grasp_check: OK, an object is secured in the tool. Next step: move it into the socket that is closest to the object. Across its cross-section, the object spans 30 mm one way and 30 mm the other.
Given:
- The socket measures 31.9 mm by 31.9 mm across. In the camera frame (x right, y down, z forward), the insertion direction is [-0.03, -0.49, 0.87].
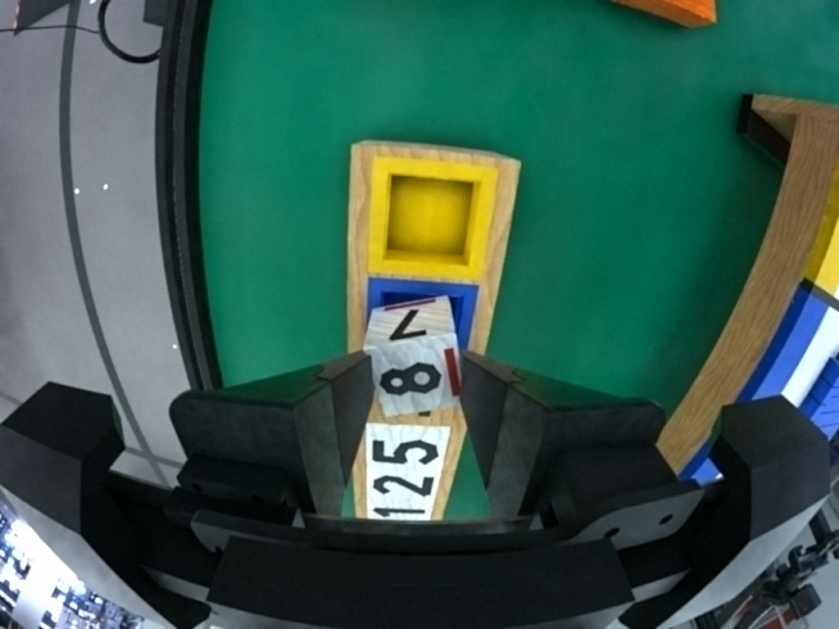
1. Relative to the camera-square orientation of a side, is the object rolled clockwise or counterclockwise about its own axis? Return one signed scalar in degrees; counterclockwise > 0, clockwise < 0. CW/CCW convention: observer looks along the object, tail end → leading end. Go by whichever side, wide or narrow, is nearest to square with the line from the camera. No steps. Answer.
11

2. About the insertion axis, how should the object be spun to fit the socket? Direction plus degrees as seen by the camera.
CW 16°

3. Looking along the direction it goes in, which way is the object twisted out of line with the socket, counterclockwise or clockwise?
It's twisted 16° counterclockwise out of line.

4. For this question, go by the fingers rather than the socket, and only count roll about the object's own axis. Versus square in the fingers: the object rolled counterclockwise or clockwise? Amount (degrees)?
counterclockwise, 12°

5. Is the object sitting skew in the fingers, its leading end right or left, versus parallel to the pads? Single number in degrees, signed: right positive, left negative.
0

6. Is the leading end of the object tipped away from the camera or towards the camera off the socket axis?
away

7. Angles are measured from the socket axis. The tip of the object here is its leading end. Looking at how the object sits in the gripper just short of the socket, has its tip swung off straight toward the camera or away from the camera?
Its tip has swung 3° away from the camera.

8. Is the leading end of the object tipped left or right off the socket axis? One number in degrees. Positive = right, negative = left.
1

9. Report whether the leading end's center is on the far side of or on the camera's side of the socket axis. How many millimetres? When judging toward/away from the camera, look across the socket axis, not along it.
camera's side, 0.2 mm
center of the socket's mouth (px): (419, 329)
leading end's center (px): (417, 334)
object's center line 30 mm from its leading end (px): (417, 379)
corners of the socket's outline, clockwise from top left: (381, 291), (462, 296), (452, 362), (379, 358)
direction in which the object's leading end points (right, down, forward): [-0.01, -0.45, 0.89]
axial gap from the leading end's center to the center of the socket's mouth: 4.8 mm
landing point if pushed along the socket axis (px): (417, 328)
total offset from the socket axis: 0.9 mm
